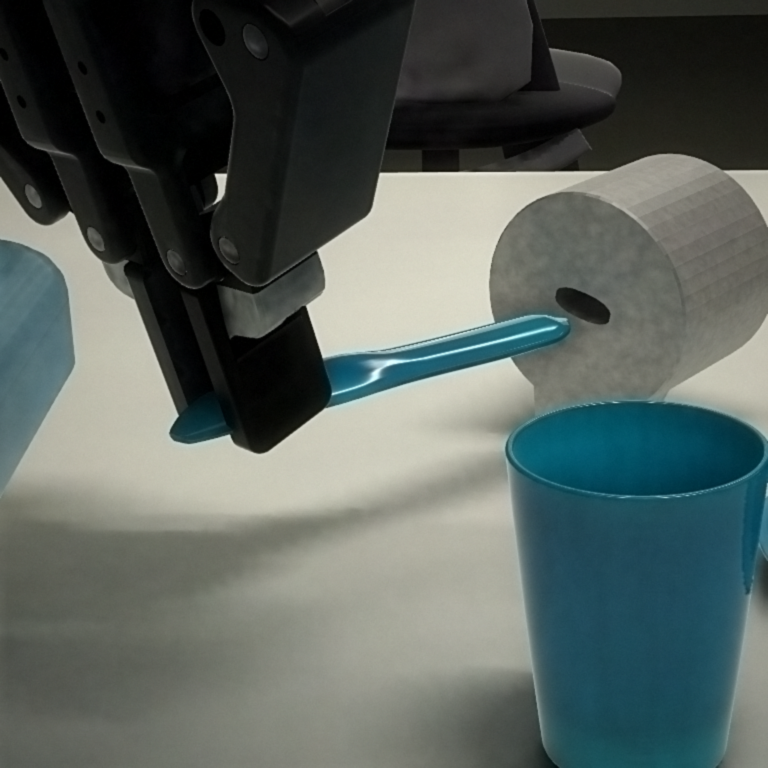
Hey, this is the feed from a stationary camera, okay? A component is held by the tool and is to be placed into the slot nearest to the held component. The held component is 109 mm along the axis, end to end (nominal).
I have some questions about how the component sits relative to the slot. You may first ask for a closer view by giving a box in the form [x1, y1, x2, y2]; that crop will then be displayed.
[420, 240, 630, 450]
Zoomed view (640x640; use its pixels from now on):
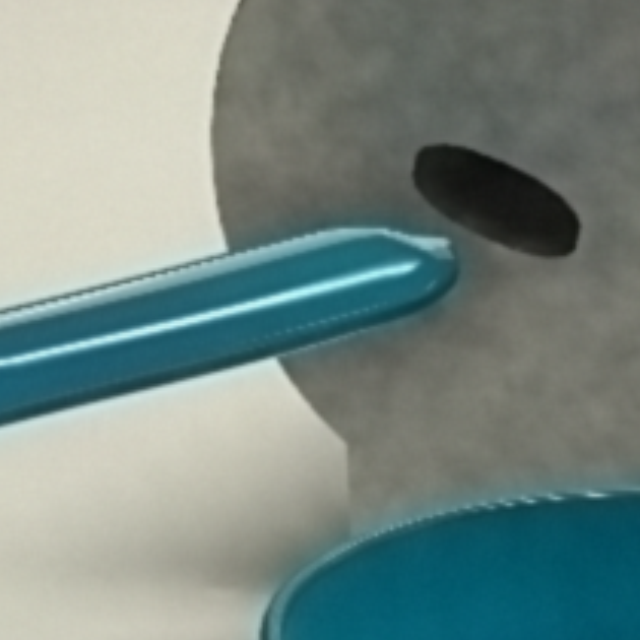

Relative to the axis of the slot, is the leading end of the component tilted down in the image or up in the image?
Down

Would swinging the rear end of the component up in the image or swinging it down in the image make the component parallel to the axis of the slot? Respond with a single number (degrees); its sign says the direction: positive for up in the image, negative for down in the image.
-8

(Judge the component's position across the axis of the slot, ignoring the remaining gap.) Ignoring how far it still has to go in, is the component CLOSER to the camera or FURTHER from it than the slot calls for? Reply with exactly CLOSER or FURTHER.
FURTHER

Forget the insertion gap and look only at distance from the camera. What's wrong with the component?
Too far from the camera.

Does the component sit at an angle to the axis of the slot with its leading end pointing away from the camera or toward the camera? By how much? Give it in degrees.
Toward, 8°

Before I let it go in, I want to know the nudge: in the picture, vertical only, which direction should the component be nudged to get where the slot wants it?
Up
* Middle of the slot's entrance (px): (495, 200)
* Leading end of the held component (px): (443, 250)
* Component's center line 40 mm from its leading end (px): (39, 355)
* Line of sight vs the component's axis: 46°
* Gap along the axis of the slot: 2.3 mm
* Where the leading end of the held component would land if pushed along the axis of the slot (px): (459, 242)
